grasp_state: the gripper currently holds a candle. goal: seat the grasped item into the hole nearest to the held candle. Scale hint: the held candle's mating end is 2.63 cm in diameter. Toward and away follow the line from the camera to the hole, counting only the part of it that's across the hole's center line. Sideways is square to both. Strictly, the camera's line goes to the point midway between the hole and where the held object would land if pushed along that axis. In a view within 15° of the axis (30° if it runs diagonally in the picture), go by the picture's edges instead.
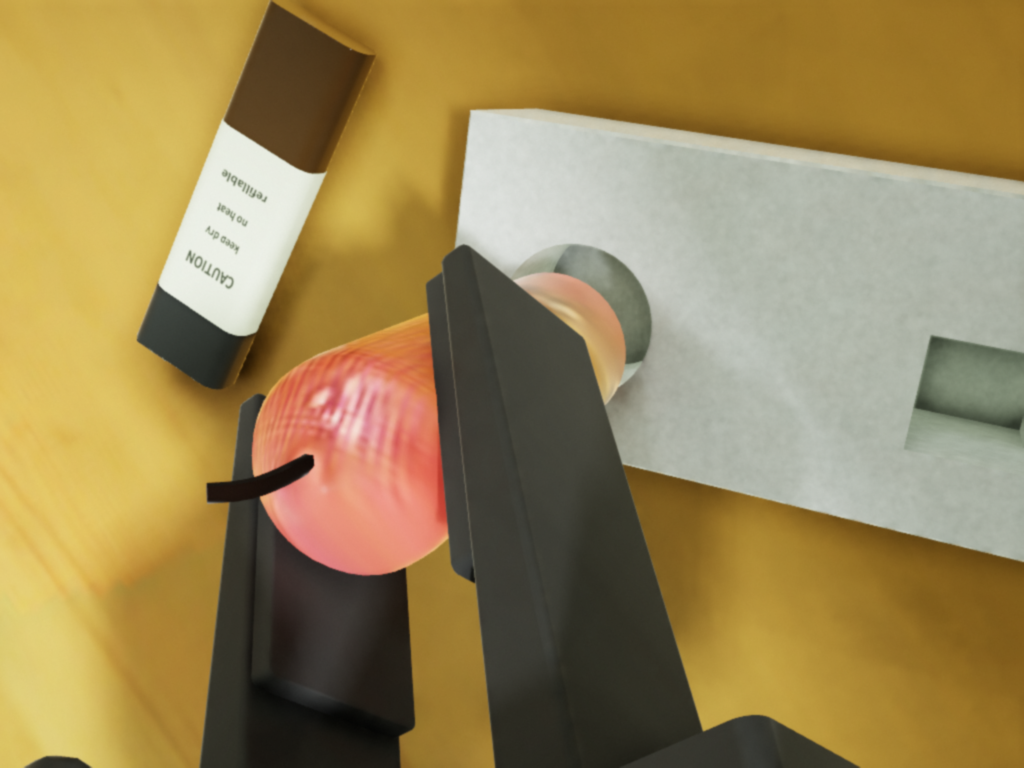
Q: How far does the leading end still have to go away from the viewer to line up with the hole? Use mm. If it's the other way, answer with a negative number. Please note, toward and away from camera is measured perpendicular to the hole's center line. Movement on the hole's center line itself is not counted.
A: -4

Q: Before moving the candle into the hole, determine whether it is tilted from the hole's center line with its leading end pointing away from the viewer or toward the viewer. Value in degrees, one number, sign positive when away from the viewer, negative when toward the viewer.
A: 0
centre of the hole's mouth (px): (574, 321)
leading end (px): (552, 348)
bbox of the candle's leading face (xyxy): [480, 271, 627, 423]
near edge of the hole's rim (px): (639, 281)
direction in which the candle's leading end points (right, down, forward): [0.36, -0.21, 0.91]
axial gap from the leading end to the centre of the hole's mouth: 6 mm
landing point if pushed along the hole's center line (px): (563, 341)
